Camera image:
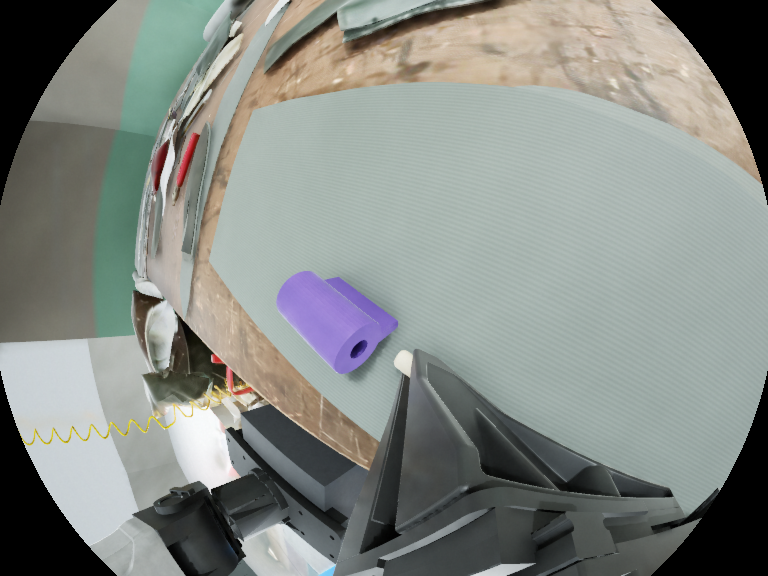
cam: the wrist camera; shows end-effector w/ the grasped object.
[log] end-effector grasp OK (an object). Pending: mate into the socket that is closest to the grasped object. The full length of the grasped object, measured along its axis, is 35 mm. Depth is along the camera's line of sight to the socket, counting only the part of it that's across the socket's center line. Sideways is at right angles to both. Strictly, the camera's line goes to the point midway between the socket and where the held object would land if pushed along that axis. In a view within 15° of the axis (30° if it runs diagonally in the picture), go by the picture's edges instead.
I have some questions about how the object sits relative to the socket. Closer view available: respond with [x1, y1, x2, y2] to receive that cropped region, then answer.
[340, 300, 440, 400]
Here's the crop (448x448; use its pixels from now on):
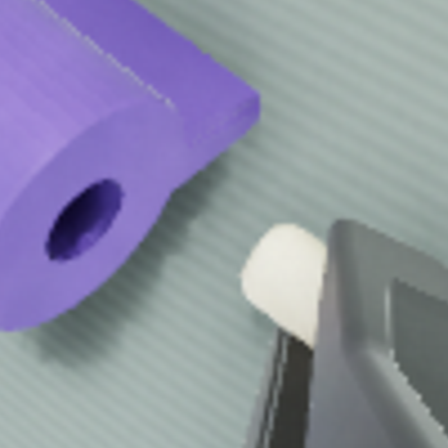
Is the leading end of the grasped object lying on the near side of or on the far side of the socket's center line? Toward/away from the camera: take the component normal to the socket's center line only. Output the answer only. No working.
Far side
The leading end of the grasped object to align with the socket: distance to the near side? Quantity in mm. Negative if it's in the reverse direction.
5.2
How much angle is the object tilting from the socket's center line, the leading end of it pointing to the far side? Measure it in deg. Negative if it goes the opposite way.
-1
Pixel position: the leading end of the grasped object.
[260, 251]
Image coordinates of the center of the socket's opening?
[85, 221]
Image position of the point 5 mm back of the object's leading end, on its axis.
[302, 283]
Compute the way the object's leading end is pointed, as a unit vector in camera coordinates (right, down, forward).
[-0.73, -0.49, 0.47]
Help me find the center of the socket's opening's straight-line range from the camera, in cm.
11.2 cm
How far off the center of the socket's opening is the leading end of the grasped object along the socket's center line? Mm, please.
13.0 mm
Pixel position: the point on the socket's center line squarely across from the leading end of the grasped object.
[187, 309]
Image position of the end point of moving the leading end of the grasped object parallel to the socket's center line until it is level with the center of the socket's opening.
[159, 170]
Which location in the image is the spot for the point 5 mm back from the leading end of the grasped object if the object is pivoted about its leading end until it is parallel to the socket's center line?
[301, 283]
